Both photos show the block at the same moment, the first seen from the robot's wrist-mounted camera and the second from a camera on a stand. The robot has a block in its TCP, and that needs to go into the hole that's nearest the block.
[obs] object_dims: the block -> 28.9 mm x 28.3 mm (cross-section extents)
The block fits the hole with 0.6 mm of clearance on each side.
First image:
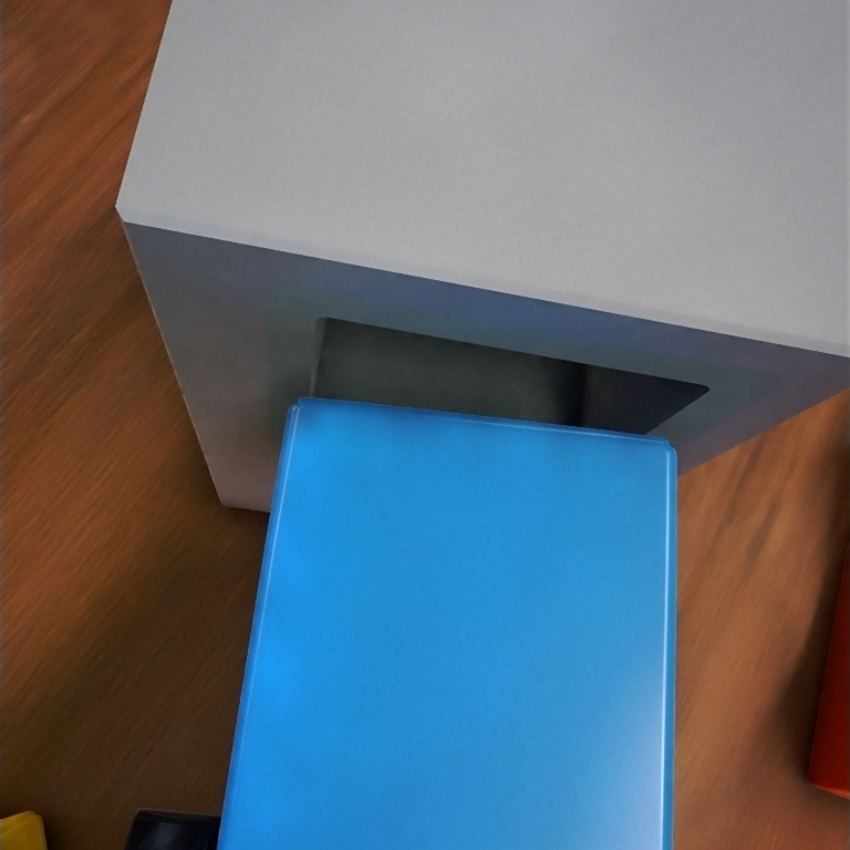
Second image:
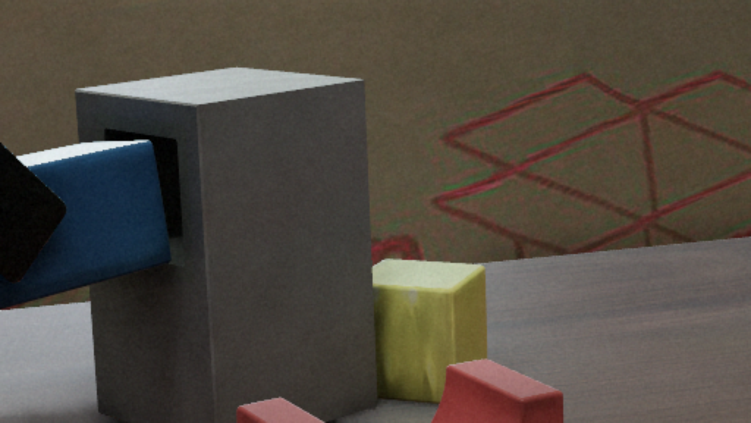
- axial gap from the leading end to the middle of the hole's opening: 4 mm
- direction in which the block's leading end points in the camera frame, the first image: [0.10, -0.96, 0.28]
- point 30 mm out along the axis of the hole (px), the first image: (437, 781)
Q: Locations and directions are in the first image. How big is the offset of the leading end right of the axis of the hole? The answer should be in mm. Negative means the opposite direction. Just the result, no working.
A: 0
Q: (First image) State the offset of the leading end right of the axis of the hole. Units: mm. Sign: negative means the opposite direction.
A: 0
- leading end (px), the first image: (466, 459)
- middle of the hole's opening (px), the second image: (143, 196)
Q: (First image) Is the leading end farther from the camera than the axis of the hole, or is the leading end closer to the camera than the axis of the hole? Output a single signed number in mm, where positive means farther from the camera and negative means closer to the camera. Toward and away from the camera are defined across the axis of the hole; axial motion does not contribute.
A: 0
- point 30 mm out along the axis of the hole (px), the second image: (34, 216)
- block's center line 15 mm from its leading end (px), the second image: (76, 214)
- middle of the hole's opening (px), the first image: (475, 416)
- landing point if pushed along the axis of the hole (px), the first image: (470, 417)
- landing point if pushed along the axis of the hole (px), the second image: (143, 198)
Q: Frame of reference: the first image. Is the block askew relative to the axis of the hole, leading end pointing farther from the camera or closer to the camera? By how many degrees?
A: closer, 3°
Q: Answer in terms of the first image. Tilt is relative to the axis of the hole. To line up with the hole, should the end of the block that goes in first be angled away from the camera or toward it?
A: away
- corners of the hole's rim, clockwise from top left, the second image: (104, 128), (176, 138), (184, 267), (112, 250)
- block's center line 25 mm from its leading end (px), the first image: (438, 764)
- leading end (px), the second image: (129, 201)
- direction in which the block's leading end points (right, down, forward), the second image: [0.72, -0.20, 0.66]
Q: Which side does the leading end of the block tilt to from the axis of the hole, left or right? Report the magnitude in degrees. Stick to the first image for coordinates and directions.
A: left, 1°
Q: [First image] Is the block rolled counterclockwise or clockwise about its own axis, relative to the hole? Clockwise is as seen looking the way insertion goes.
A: counterclockwise
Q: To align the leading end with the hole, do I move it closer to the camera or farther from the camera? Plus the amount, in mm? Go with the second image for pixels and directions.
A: 0 mm
